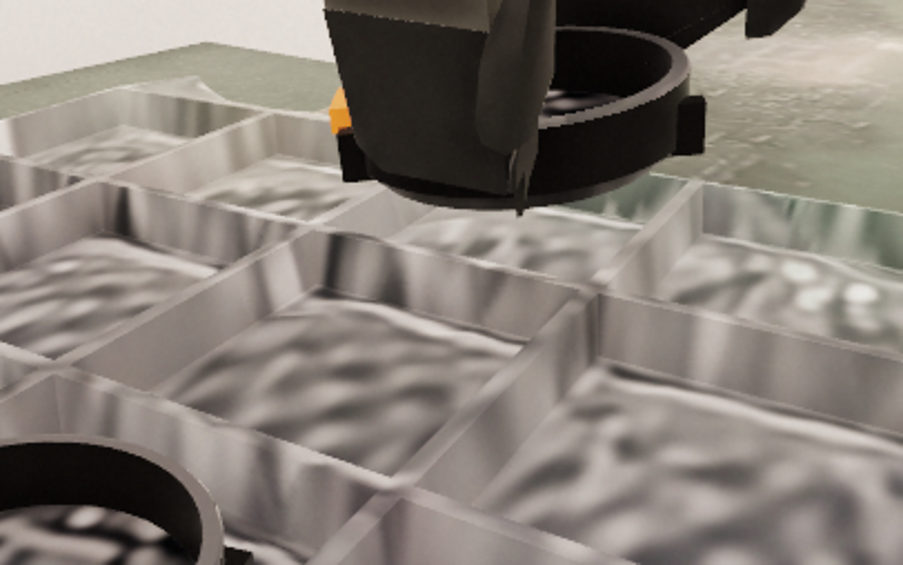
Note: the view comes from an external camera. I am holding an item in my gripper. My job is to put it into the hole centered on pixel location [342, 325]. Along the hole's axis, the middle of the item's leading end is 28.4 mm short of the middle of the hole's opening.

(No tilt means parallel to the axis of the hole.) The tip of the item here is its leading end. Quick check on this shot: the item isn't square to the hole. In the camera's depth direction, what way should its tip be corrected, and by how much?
Toward the camera, 4°
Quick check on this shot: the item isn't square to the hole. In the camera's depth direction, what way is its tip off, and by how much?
Away from the camera, 4°
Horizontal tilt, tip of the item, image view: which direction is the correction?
Left
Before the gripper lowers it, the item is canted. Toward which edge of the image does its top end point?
Left
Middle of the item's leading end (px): [517, 153]
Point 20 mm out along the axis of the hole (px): [342, 206]
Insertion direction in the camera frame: [0.01, 0.89, 0.46]
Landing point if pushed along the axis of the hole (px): [503, 327]
